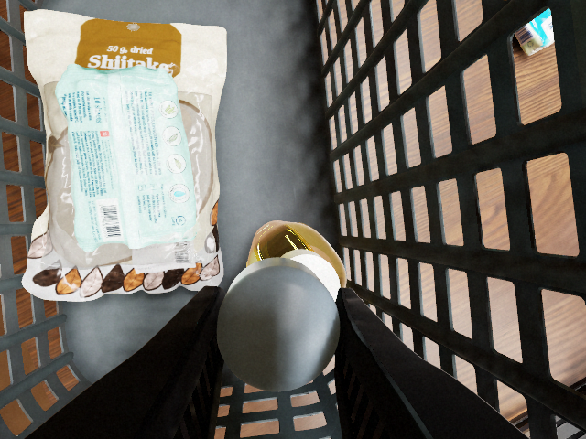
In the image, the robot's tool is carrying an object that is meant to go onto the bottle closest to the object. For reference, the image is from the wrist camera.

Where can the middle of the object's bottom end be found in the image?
(276, 309)
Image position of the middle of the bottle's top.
(306, 289)
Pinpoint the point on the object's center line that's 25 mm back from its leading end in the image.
(279, 334)
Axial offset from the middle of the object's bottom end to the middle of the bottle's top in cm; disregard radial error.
Unclear when looking along the axis: about 1.6 to 3 cm. A look from the side would help.
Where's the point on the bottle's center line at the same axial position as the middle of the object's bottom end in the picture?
(314, 303)
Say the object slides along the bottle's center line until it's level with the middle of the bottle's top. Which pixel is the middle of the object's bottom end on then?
(275, 294)
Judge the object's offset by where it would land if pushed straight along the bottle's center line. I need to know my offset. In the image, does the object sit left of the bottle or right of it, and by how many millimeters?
Left of it, 12 mm
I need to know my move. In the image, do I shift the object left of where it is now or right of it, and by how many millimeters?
Right of it, 12 mm
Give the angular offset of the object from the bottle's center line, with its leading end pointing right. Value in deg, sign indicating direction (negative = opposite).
0
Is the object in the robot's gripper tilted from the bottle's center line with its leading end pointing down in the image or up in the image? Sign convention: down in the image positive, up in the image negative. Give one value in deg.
0
